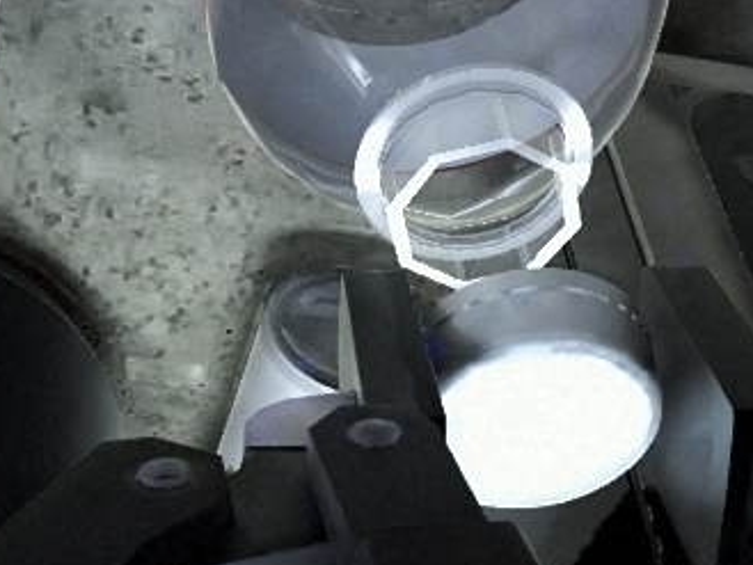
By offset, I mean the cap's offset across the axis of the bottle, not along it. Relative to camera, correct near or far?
Near
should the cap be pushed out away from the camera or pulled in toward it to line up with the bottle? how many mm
pulled in toward the camera, 9 mm
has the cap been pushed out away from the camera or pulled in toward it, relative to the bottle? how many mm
pushed out away from the camera, 9 mm
